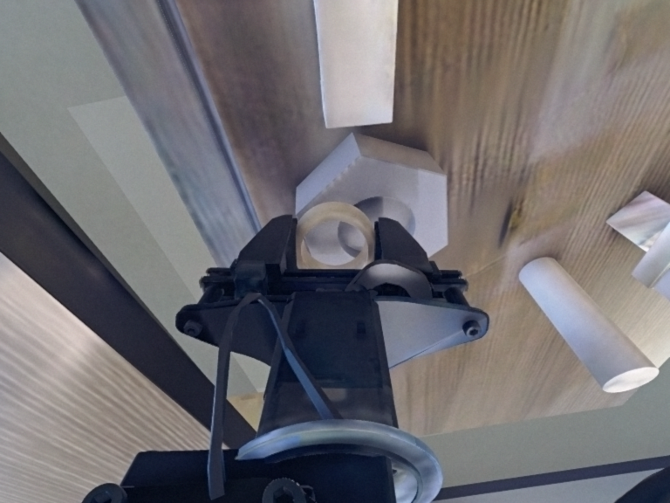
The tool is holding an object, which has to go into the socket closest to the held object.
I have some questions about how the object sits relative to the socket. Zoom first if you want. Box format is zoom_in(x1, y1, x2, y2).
zoom_in(200, 120, 480, 400)
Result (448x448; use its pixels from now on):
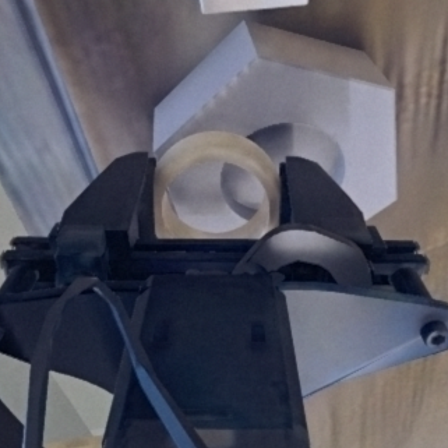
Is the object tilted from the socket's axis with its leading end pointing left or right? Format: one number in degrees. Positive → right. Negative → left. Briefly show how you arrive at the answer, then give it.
Leading end at [215, 189]
10 mm back along its center line: [215, 203]
If it were straight, that would be at [218, 208]
The difference has a component of 1.0 px left
At about 3.2 px/mm, that's 1.0 / 3.2 = 0.3 mm
Its tail end leans asin(0.3 / 10) = 2° that way, so its leading end points right
=> 2
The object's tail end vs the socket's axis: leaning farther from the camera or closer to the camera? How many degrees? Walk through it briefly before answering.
Leading end at [215, 189]
10 mm back along its center line: [215, 203]
If it were straight, that would be at [218, 208]
The difference has a component of 5.2 px closer to the camera
At about 2.51 px/mm, that's 5.2 / 2.51 = 2.1 mm
Its tail end leans asin(2.1 / 10) = 12° that way, so its leading end points farther from the camera
=> 12 deg closer
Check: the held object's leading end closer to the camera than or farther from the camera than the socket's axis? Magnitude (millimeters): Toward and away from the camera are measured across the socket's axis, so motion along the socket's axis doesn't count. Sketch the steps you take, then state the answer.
Leading end at [215, 189], socket at [282, 178]
Gap along the axis ≈ 8.4 mm
Pushed straight in, it lands at [213, 175]
Its miss has a component of 19.0 px closer to the camera
Scale that way ≈ 2.34 px/mm
Offset = 19.0 / 2.34 = 8.1 mm
=> 8.1 mm closer
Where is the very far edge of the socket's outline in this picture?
[290, 224]
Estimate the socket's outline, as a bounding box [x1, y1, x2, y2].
[220, 122, 345, 226]
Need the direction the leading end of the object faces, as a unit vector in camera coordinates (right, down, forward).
[0.00, -0.47, 0.88]
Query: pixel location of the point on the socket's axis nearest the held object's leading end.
[287, 192]
